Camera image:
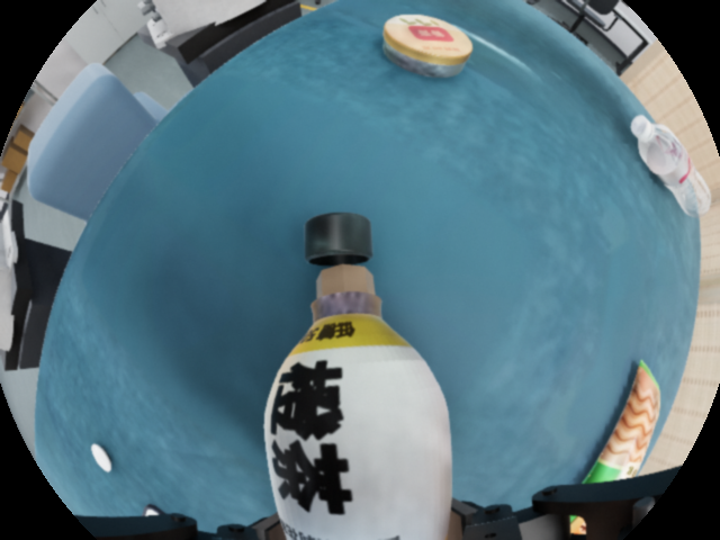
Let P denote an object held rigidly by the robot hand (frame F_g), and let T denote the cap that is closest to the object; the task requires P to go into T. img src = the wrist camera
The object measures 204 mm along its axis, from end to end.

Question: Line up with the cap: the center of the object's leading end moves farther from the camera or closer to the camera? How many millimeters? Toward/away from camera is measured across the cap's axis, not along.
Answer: Can't tell exactly from this view: somewhere between 3.0 mm closer and 8.0 mm farther. I'd look again from closer, or from another side.

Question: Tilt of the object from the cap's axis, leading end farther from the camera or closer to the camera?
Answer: farther

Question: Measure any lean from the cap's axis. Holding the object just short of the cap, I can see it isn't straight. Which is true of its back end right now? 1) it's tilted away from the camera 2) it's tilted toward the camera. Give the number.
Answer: 2

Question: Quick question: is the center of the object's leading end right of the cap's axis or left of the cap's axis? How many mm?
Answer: right, 2.0 mm

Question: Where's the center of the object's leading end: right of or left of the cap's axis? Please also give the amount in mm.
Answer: right, 2.0 mm
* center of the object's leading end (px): (344,277)
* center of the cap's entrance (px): (339,260)
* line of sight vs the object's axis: 63.8°
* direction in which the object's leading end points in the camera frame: [-0.09, -0.88, 0.46]
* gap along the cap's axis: 7.3 mm
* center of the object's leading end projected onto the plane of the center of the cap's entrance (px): (343,261)
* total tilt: 19.5°
